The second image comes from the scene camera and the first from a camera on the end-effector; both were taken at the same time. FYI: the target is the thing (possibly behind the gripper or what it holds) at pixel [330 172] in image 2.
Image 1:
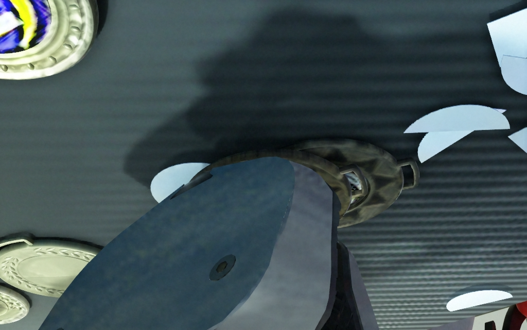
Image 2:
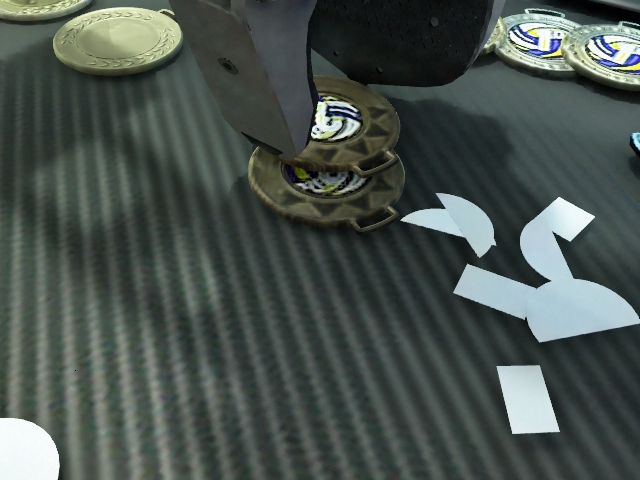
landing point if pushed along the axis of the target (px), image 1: x=274, y=185
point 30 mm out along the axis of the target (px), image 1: x=343, y=316
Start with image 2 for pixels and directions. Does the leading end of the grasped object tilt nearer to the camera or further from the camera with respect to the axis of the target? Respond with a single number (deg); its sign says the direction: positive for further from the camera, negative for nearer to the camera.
1
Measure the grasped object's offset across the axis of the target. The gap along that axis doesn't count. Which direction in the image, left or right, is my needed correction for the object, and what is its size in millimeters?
Right, 1.4 mm
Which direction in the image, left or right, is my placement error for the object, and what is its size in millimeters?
Left, 1.4 mm
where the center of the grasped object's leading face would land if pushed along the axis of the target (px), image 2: x=327, y=137
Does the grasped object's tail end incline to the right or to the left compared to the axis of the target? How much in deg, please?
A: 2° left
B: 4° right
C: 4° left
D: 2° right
D
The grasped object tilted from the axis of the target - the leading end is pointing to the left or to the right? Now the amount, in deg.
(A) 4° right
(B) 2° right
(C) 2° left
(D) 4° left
C
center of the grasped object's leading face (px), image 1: x=274, y=197
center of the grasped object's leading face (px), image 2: x=328, y=127
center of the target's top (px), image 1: x=330, y=191
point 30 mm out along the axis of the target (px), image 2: x=338, y=59
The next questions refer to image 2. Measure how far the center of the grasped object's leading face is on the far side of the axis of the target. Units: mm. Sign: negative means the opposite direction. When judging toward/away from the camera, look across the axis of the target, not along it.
13.5
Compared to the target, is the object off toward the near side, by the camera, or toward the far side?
Toward the far side, 13.5 mm.
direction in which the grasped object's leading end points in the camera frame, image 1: [-0.06, -0.81, 0.59]
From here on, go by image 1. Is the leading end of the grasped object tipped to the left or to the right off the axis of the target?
left
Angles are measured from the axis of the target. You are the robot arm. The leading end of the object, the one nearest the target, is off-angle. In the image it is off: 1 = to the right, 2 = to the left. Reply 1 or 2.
2
